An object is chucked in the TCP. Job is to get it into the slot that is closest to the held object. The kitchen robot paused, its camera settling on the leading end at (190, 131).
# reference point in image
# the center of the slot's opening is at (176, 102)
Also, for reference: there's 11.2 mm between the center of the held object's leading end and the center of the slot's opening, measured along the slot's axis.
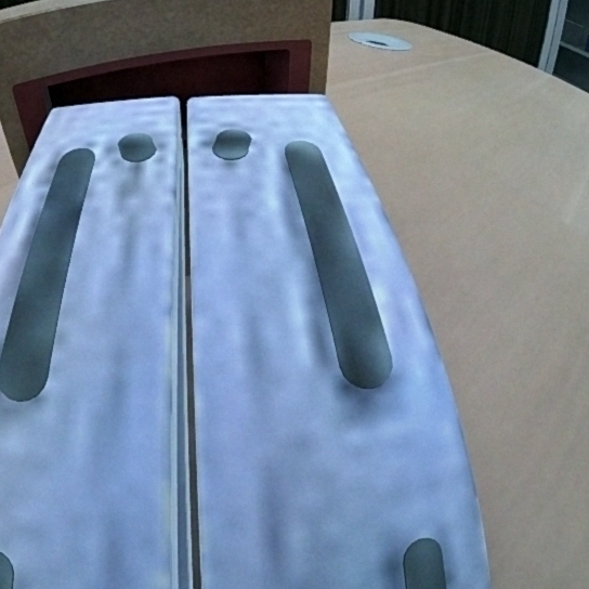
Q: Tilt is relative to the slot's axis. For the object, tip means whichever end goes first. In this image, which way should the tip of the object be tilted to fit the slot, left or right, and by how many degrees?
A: Left, 15 degrees
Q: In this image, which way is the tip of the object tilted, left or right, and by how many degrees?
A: Right, 15 degrees
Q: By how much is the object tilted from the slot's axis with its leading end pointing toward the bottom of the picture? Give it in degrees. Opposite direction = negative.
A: -9
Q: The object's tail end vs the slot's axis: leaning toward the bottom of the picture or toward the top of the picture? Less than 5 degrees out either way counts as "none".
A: Down
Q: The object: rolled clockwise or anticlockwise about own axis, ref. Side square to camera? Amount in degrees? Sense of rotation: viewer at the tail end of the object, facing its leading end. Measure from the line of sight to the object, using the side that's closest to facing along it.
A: Anticlockwise, 1 degree
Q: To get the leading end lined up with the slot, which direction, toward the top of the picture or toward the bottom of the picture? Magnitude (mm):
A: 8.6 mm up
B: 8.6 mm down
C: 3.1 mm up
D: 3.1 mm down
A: C
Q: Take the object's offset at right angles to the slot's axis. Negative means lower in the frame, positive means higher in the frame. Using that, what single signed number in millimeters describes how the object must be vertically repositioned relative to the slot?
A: +3.1 mm
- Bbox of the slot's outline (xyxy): [40, 47, 290, 166]
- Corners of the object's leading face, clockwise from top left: (52, 105), (326, 92), (313, 161), (72, 171)
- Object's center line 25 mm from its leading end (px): (192, 211)
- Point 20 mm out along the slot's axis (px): (201, 136)
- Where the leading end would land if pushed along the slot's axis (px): (177, 113)
